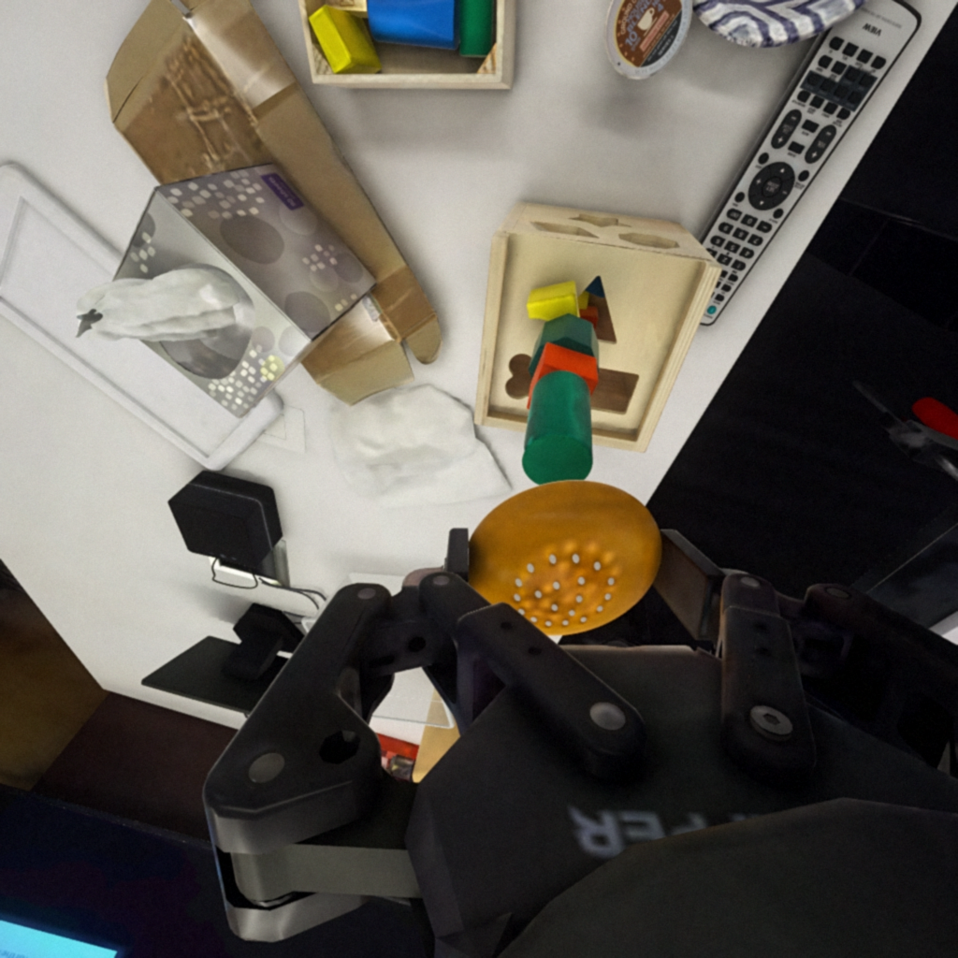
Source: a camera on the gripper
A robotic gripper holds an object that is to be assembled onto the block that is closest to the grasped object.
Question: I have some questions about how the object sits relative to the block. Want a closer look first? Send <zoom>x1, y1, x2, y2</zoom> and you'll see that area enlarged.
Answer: <zoom>450, 370, 720, 640</zoom>
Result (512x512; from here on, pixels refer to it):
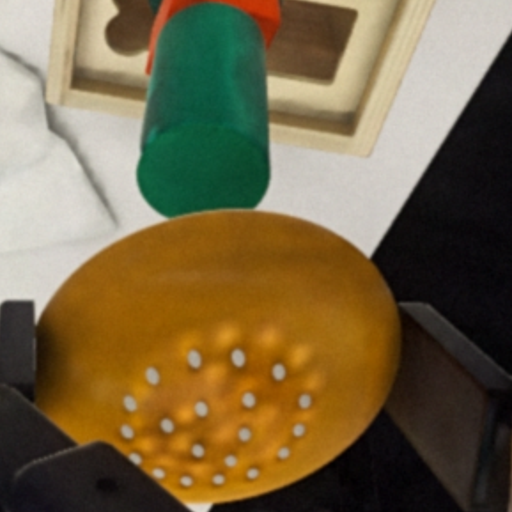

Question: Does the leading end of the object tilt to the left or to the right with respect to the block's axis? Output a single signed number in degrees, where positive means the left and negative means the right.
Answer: 14

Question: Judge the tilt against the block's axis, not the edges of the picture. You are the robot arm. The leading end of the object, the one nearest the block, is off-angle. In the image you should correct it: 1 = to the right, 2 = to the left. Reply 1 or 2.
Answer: 1

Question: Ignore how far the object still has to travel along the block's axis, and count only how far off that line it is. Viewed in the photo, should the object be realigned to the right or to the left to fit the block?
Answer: Left

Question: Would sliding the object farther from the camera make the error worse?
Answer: Yes

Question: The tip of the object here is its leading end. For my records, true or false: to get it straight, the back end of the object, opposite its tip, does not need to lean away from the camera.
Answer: False

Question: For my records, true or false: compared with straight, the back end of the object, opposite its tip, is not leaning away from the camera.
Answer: True

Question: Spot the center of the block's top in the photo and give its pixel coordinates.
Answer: [202, 179]

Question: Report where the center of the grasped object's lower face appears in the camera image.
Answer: [206, 353]

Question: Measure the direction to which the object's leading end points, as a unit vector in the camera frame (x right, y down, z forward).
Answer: [-0.07, -0.58, 0.81]

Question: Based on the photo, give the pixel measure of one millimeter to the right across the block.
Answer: 4.4

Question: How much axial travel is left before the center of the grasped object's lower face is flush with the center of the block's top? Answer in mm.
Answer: 42.4 mm

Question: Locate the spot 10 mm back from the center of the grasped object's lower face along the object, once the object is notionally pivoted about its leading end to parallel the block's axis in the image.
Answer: [205, 393]

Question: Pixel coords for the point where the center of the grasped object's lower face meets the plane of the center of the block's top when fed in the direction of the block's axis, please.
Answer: [212, 215]
